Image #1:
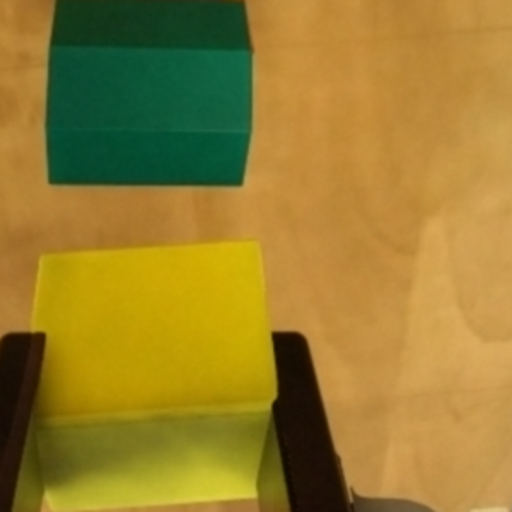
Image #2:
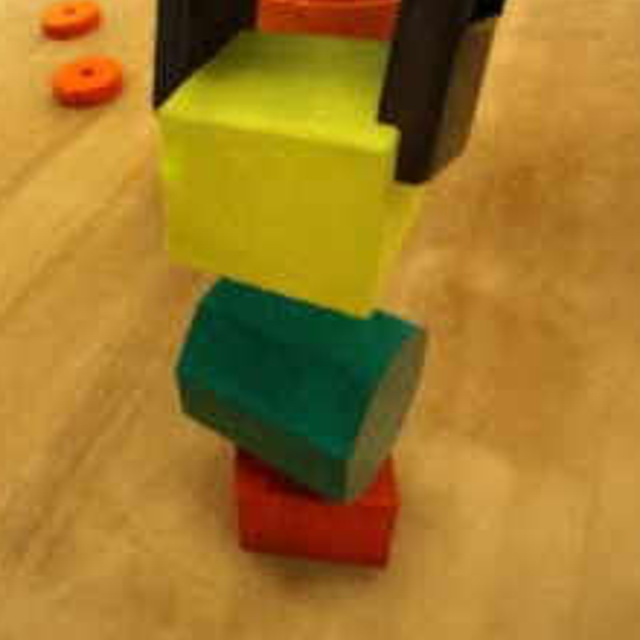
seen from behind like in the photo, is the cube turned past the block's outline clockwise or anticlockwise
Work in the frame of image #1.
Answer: anticlockwise

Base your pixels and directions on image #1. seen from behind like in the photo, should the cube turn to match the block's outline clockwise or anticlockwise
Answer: clockwise

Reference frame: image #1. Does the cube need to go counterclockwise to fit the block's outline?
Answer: No

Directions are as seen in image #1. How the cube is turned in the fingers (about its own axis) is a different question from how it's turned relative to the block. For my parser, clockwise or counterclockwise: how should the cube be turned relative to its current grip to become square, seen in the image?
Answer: clockwise

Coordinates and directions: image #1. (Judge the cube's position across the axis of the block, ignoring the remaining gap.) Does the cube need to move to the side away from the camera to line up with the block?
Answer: No

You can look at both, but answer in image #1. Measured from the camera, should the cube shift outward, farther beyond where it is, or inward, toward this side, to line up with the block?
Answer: Inward

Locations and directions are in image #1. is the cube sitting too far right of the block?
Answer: yes
